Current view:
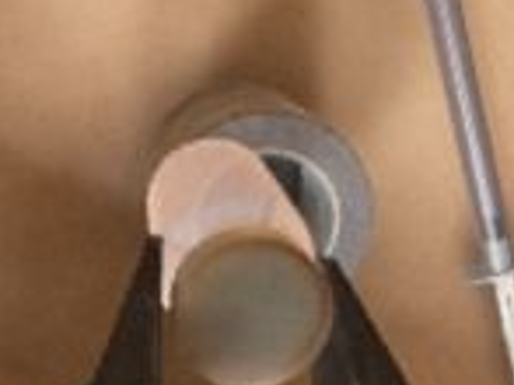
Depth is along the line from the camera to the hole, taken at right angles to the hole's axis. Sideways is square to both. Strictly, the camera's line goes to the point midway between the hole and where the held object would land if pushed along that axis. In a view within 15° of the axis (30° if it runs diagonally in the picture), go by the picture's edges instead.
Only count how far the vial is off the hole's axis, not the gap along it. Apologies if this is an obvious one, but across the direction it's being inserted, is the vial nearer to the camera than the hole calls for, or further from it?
nearer
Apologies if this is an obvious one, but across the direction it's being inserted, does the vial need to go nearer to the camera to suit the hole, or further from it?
further
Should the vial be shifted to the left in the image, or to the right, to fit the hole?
It should be shifted to the right.
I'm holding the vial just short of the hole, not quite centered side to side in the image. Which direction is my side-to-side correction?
Rightward.
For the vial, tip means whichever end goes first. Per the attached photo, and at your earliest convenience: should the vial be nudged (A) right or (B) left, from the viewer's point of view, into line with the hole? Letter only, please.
A
